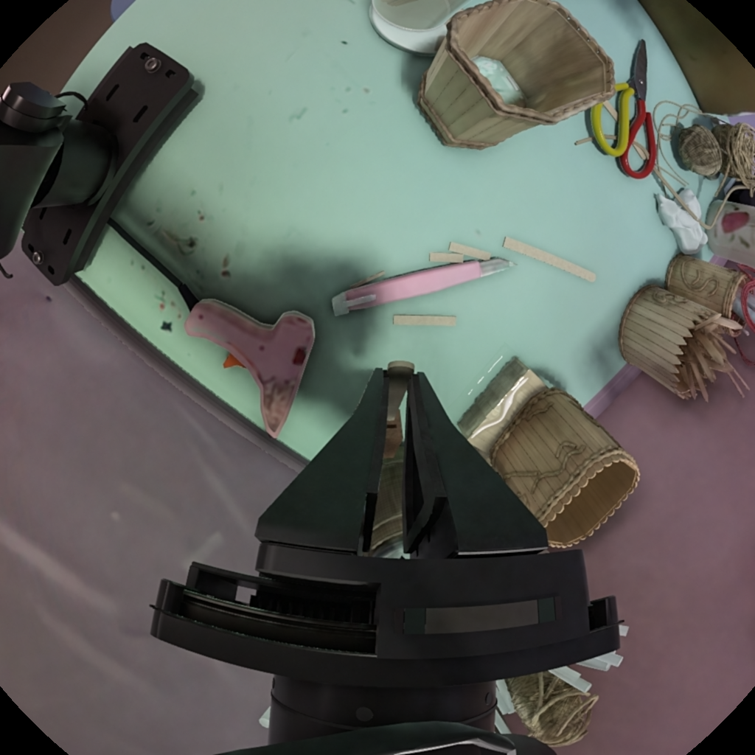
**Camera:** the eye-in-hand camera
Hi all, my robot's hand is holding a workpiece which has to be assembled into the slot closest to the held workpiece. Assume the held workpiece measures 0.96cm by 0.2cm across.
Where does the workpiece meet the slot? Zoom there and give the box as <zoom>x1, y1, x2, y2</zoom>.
<zoom>350, 360, 450, 460</zoom>
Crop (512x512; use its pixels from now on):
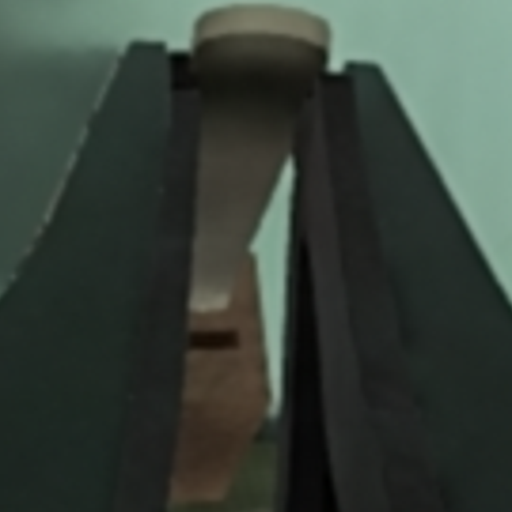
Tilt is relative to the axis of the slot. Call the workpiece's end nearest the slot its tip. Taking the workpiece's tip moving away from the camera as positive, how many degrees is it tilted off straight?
15°
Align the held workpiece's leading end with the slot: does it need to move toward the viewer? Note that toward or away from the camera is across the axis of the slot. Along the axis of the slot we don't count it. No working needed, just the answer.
no
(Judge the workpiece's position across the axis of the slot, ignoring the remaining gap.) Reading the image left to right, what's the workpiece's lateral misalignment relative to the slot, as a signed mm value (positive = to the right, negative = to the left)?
-4 mm
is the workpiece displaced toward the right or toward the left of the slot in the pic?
toward the left
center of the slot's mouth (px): [202, 340]
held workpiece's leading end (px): [187, 302]
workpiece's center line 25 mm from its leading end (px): [197, 266]
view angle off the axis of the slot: 25°
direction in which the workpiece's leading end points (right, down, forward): [-0.02, 0.29, 0.96]
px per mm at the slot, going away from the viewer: 6.4
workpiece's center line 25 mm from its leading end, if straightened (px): [216, 215]
